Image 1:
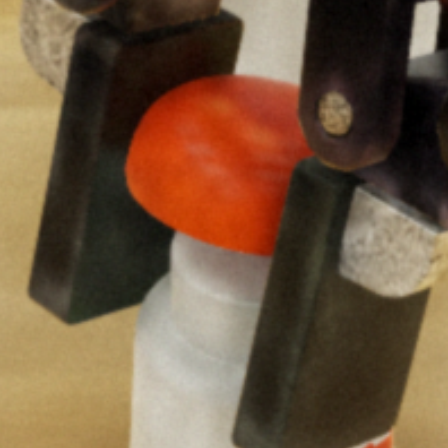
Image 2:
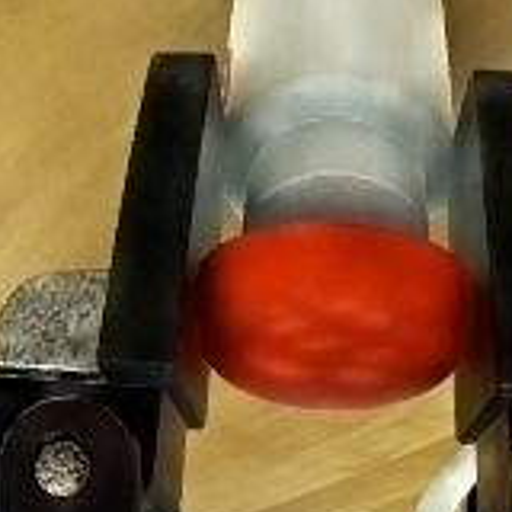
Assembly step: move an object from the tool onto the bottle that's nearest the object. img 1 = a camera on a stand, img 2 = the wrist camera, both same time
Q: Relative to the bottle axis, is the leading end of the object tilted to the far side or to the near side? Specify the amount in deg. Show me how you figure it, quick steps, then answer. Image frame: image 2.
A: If it were straight, the object would be seen about 52° from end-on
It's seen about 65° from end-on
Its back end leans 65 - 52 = 13° to the far side, so its leading end points to the near side
Answer: 13° to the near side

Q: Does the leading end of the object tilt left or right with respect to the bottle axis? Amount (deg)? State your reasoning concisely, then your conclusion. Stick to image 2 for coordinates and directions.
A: Leading end at [333, 287]
10 mm back along its center line: [330, 376]
If it were straight, that would be at [332, 366]
The difference has a component of 1.7 px left
At about 9.97 px/mm, that's 1.7 / 9.97 = 0.2 mm
Its back end leans asin(0.2 / 10) = 1° that way, so its leading end points right
Answer: 1° right

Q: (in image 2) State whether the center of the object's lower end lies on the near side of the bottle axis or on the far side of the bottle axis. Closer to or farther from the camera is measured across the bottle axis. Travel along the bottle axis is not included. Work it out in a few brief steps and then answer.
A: Image 2: leading end at [333, 287], bottle at [334, 244]
Image 1: leading end at [251, 196], bottle at [264, 244]
Let g be the gap along the axis, d the offset away from image 2's camera, and s the offset to the right in image 2
s ≈ -0.1 mm
In image 2 it looks 4.6 mm out along the axis: 0.75 g + 0.66 d = 4.6
In image 1 it looks -1.6 mm across the axis (right is positive): 0.69 d - 0.73 s = -1.6
Solving: g = 8.3 mm, d = -2.4 mm
Answer: near side

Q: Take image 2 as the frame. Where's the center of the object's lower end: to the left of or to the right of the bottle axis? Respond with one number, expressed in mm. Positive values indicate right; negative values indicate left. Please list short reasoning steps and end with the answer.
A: Leading end at [333, 287], bottle at [334, 244]
Gap along the axis ≈ 8.3 mm
Pushed straight on, it lands at [333, 230]
Its miss has a component of 1.1 px left
Scale that way ≈ 8.67 px/mm
Offset = 1.1 / 8.67 = 0.1 mm
Answer: -0.1
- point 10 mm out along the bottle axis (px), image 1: [265, 175]
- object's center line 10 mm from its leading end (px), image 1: [267, 119]
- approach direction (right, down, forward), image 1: [0.04, 0.80, 0.60]
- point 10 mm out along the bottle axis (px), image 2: [334, 313]
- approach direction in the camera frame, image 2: [-0.01, -0.73, 0.68]
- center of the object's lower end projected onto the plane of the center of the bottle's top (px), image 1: [250, 254]
